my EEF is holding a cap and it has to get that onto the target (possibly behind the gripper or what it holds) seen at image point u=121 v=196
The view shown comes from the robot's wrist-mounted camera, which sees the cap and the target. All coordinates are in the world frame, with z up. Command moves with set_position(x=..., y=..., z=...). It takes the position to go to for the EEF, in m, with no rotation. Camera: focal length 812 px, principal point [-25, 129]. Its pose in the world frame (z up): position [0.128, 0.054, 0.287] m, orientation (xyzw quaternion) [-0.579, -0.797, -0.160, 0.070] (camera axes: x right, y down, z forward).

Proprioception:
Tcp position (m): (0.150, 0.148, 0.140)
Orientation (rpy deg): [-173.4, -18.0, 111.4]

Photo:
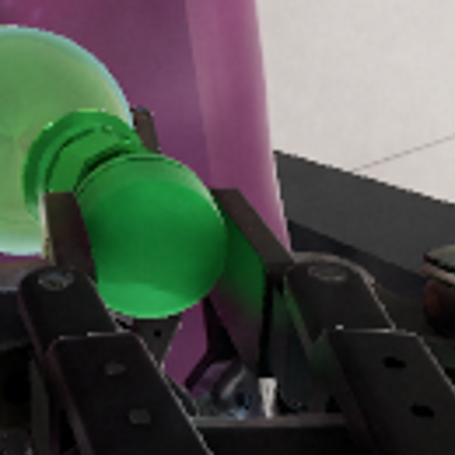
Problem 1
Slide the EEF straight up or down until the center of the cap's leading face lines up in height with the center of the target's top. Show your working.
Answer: Now at (0.150, 0.148, 0.140)
Move by (0.000, 0.000, -0.007)
x: 0.150 + 0.000 = 0.150
y: 0.148 + 0.000 = 0.148
z: 0.140 - 0.007 = 0.133
Final answer: set_position(x=0.150, y=0.148, z=0.133)

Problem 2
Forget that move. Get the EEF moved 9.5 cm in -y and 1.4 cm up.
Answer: set_position(x=0.150, y=0.053, z=0.154)
